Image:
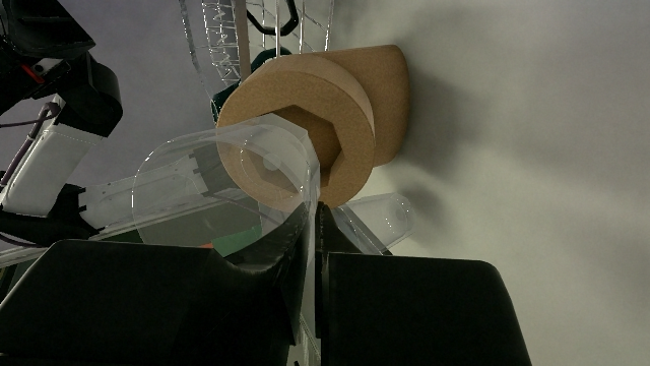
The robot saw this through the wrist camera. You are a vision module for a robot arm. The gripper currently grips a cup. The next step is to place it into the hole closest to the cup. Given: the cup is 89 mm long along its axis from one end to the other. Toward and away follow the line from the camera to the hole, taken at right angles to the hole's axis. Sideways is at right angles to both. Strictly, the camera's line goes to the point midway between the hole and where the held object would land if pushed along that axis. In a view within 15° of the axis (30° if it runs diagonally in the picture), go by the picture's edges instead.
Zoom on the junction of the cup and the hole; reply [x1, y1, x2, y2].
[150, 76, 440, 366]
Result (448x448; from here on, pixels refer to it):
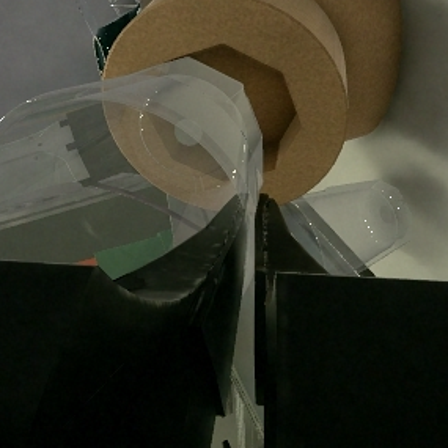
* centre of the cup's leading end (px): (190, 129)
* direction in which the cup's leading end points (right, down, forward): [0.10, -0.41, 0.91]
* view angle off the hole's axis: 32 degrees
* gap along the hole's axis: 13.3 mm
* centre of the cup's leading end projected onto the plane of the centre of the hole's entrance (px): (196, 115)
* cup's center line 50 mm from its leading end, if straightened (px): (158, 198)

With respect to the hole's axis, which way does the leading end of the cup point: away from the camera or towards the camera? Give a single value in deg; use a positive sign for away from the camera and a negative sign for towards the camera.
10

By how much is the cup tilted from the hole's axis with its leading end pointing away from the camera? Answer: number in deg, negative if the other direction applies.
10

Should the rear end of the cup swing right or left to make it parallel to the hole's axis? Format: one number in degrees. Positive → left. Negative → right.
-4

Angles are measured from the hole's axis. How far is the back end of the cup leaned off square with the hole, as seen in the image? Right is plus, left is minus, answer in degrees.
-4°

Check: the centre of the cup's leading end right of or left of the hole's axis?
left

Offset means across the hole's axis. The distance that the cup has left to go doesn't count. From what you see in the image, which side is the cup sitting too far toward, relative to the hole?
The left
